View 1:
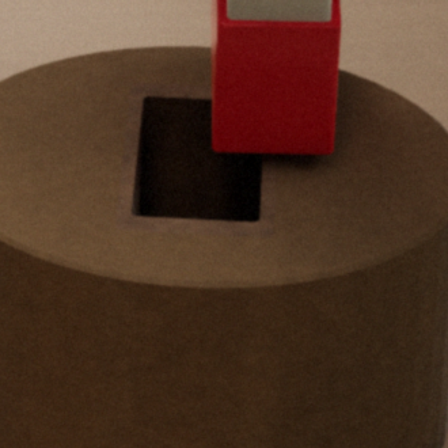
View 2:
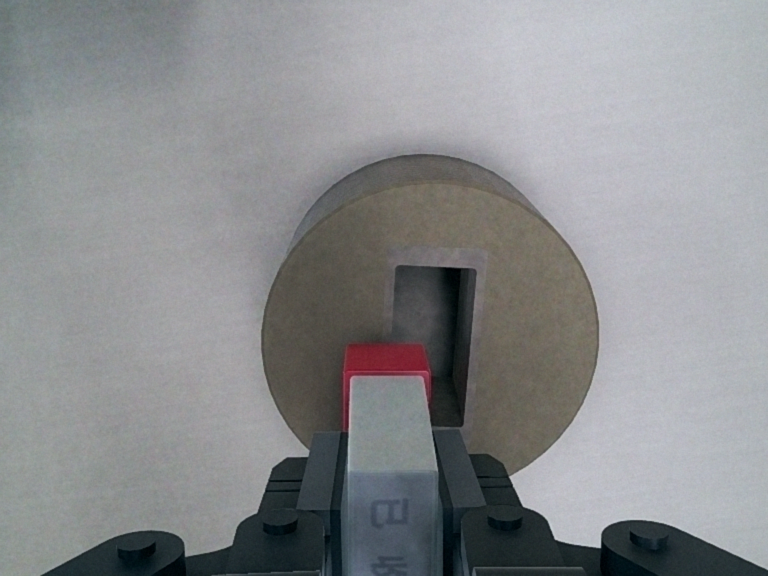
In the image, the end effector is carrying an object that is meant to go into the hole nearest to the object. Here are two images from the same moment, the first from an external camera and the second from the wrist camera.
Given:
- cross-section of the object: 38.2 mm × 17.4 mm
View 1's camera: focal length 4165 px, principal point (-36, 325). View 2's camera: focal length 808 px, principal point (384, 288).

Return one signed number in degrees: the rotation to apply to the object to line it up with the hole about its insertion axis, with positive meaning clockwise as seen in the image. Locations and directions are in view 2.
2
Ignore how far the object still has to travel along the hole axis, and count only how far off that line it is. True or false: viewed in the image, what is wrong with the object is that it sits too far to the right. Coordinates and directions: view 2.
False
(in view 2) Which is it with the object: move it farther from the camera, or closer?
Move it closer to the camera, 15.9 mm.
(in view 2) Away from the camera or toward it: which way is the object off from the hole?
away
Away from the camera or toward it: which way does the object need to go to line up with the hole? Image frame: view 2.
toward
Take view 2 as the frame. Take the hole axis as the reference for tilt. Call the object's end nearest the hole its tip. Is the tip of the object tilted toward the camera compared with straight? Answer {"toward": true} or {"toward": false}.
{"toward": false}
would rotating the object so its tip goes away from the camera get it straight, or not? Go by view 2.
no
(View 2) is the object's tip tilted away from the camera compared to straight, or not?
yes
